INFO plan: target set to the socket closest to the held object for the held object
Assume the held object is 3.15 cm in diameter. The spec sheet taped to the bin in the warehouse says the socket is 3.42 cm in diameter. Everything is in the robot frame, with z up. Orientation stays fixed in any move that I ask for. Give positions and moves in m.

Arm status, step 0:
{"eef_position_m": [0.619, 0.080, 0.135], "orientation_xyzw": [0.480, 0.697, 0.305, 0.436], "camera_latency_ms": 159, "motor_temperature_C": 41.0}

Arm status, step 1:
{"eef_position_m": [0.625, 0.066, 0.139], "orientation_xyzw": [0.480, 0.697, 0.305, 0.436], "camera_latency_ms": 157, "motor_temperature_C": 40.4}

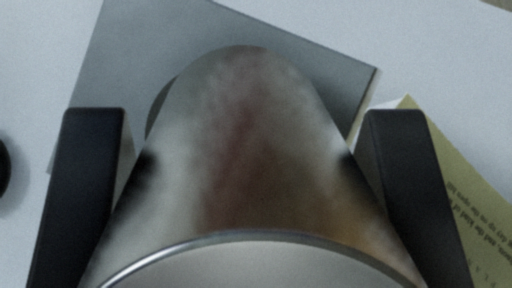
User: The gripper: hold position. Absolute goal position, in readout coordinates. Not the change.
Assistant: [0.625, 0.066, 0.139]
